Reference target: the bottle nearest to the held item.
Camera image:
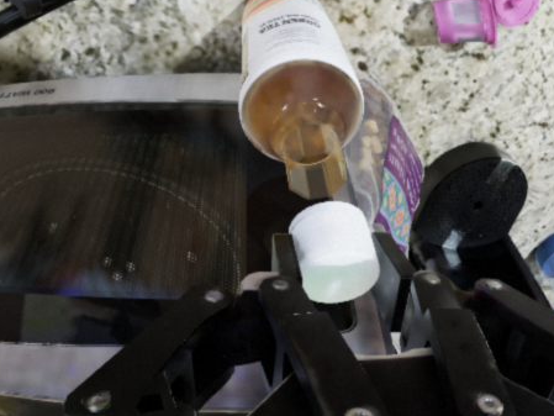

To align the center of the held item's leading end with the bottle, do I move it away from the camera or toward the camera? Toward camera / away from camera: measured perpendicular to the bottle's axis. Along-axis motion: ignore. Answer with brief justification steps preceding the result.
Leading end at [327, 229], bottle at [317, 176]
Gap along the axis ≈ 22.8 mm
Pushed straight on, it lands at [320, 191]
Its miss has a component of 15.6 px away from the camera
Scale that way ≈ 1.87 px/mm
Offset = 15.6 / 1.87 = 8.3 mm
Answer: toward
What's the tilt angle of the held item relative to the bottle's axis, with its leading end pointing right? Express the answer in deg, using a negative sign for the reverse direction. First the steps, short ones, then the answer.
Leading end at [327, 229]
20 mm back along its center line: [333, 271]
If it were straight, that would be at [334, 269]
The difference has a component of 1.4 px left
At about 2.82 px/mm, that's 1.4 / 2.82 = 0.5 mm
Its tail end leans asin(0.5 / 20) = 1° that way, so its leading end points right
Answer: 1
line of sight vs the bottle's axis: 38 degrees
